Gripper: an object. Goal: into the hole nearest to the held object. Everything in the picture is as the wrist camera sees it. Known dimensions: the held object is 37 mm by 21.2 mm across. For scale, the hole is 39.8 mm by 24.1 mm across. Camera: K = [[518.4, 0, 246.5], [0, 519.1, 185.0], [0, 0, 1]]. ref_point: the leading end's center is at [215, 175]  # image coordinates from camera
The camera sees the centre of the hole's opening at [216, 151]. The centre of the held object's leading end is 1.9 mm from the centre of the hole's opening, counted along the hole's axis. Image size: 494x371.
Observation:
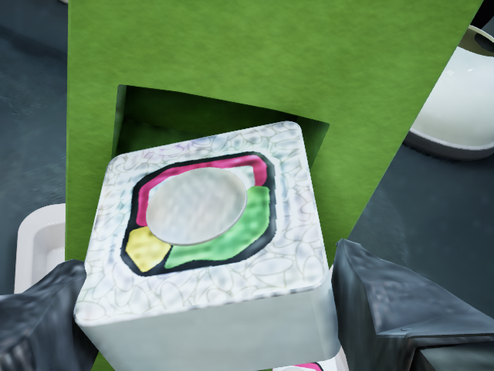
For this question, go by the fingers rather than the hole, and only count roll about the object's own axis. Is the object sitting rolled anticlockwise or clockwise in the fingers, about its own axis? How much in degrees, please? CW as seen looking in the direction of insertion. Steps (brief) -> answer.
Across its leading end, its midline runs from [129, 191] to [303, 158]
Square in the fingers, that would run from [125, 178] to [304, 171]
So it's rolled about 11° anticlockwise
Answer: 11 deg anticlockwise
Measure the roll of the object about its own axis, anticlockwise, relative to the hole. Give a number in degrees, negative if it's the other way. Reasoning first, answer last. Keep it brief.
Across its leading end, its midline runs from [129, 191] to [303, 158]
Matched to the hole, that would run from [123, 161] to [300, 188]
So it's rolled about 26° anticlockwise
Answer: 26
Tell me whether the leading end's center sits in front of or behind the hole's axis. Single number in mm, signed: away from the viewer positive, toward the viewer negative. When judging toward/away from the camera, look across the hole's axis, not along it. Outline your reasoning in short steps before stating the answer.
Leading end at [215, 175], hole at [216, 151]
Gap along the axis ≈ 1.9 mm
Pushed straight in, it lands at [215, 168]
Its miss has a component of 17.6 px away from the viewer
Scale that way ≈ 3.8 px/mm
Offset = 17.6 / 3.8 = 4.6 mm
Answer: 4.6
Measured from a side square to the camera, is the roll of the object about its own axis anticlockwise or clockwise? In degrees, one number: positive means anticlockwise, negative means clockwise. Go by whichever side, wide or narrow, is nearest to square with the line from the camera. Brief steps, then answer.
Across its leading end, its midline runs from [129, 191] to [303, 158]
Square to the camera, that would run from [124, 174] to [303, 175]
So it's rolled about 15° anticlockwise
Answer: 15
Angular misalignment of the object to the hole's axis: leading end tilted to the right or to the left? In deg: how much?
1 deg left
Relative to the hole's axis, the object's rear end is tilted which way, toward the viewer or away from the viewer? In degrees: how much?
0 deg
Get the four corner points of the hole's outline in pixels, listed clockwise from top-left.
[118, 80], [332, 120], [293, 207], [109, 179]
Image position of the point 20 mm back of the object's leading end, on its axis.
[214, 252]
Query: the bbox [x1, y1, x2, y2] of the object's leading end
[110, 117, 310, 223]
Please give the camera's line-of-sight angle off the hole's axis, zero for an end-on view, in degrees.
40
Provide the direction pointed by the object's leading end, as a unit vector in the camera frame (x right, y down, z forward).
[-0.04, -0.68, 0.73]
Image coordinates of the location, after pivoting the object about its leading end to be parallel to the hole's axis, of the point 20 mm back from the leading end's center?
[213, 252]
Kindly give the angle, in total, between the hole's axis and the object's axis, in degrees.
1
